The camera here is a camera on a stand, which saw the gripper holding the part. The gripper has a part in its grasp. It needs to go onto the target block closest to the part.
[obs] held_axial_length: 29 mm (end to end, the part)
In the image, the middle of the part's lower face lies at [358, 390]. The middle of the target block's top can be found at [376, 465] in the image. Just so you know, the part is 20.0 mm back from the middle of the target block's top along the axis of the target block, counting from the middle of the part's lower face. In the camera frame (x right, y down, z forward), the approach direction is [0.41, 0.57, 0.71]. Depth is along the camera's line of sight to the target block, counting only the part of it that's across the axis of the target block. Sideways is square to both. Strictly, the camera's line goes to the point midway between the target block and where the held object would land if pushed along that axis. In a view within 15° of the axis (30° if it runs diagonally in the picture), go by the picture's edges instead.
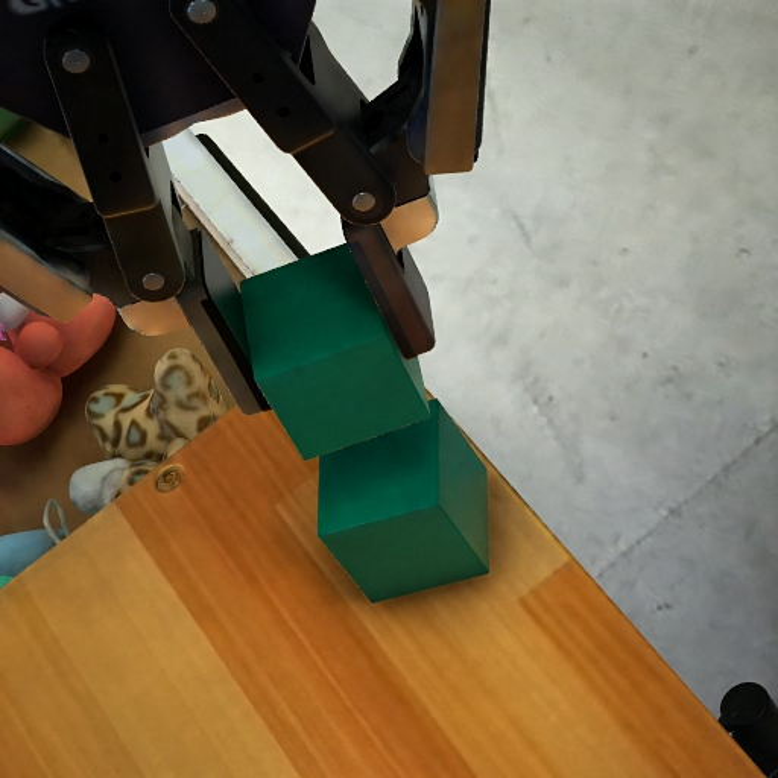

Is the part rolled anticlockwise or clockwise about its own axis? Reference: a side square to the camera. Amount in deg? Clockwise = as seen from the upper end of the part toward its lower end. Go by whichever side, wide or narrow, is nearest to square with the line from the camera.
14° clockwise
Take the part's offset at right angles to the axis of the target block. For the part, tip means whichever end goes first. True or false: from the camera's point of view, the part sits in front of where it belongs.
False
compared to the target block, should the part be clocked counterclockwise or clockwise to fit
clockwise
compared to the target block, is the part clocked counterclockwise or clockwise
counterclockwise
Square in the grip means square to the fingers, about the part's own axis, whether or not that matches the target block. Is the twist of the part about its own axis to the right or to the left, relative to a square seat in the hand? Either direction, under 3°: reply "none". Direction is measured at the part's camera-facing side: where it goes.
none
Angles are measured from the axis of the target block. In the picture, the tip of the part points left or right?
left
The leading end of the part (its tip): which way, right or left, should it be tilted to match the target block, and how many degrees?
Right, 5°
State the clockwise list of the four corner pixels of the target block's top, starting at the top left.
[317, 429], [437, 395], [438, 504], [315, 537]
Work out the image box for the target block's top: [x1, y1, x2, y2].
[315, 395, 438, 537]
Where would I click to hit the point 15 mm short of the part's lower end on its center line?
[333, 347]
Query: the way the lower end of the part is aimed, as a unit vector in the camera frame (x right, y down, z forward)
[0.33, 0.60, 0.73]
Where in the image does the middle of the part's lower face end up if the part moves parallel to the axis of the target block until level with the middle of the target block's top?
[396, 442]
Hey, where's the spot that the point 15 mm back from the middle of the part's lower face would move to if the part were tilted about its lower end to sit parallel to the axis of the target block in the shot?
[327, 349]
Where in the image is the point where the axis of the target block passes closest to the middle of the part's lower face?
[337, 414]
